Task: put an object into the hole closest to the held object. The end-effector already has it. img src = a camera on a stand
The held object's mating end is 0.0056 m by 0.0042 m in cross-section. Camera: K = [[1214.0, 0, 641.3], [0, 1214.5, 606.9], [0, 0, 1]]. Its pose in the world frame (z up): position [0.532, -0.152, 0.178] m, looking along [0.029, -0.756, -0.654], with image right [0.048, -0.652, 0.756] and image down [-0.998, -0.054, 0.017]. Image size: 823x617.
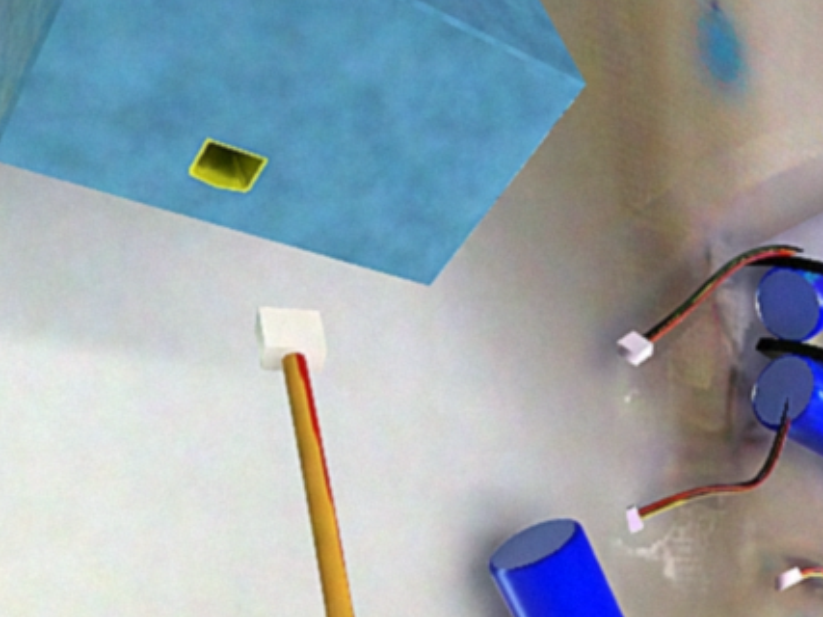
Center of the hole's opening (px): (226, 168)
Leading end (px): (286, 321)
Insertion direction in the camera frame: [-0.39, -0.84, 0.39]
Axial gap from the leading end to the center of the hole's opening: 2.81 cm
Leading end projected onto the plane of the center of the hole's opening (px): (213, 121)
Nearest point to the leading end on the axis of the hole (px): (297, 363)

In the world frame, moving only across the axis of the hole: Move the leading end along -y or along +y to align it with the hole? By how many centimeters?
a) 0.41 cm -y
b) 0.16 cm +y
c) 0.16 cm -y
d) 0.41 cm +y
a

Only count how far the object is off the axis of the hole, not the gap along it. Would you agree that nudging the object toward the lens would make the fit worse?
Yes

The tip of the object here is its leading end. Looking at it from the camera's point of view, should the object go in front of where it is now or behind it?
behind

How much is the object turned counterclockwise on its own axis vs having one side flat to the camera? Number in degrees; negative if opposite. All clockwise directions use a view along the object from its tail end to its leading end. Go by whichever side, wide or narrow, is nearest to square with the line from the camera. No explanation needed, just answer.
-16.6

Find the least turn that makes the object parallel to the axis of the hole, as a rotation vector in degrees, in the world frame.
[5, -3, 8]

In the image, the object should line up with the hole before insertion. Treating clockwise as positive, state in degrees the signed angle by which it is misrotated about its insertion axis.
-19.6°

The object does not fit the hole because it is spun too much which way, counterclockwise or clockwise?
counterclockwise

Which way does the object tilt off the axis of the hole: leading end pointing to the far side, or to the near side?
Far side

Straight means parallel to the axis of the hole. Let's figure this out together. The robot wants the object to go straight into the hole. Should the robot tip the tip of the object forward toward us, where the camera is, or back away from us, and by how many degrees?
Forward toward us, 8.1 degrees.

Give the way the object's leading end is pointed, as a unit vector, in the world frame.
[0.79, -0.16, -0.59]
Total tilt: 9.5°
